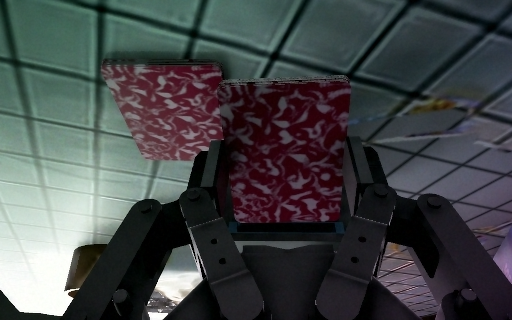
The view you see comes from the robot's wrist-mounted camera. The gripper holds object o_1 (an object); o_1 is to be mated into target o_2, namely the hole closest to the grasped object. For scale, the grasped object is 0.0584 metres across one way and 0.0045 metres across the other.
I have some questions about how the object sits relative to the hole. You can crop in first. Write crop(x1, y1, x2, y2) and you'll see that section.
crop(130, 0, 400, 270)
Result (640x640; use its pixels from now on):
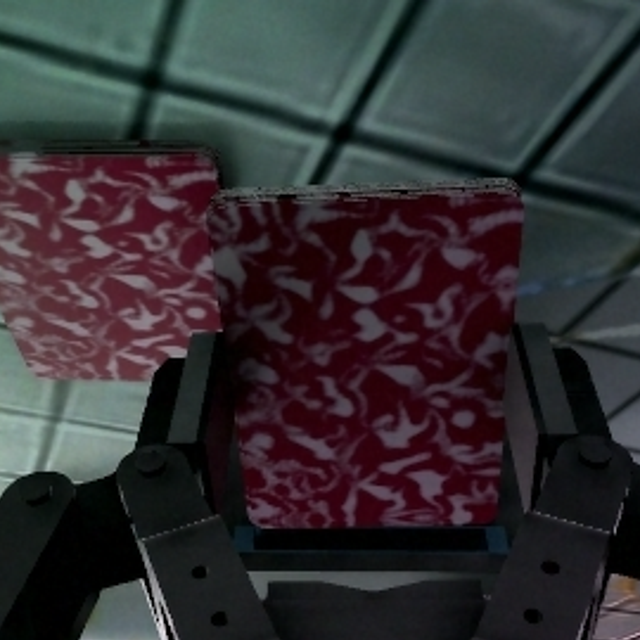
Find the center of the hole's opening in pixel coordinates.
(369, 539)
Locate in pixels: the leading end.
(370, 520)
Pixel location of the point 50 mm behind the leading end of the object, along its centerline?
(367, 356)
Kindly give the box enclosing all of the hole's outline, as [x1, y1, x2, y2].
[253, 527, 488, 551]
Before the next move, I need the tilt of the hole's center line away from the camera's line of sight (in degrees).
21°
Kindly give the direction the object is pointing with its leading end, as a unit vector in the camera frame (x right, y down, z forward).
[0.06, 0.77, 0.64]
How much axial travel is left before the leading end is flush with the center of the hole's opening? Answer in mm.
18.5 mm
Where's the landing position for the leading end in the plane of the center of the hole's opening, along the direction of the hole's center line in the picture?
(369, 547)
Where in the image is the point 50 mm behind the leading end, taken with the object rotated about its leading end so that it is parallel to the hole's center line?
(376, 423)
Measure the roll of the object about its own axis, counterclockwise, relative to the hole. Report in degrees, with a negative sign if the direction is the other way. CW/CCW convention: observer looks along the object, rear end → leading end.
0
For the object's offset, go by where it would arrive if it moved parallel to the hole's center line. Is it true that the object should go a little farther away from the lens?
Yes
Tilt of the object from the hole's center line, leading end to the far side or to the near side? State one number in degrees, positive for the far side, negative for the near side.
-20
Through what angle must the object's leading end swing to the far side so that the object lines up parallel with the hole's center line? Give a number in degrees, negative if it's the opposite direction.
20
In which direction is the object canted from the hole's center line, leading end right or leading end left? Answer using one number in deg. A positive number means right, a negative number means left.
3
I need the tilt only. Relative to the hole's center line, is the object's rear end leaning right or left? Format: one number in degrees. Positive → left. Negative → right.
3
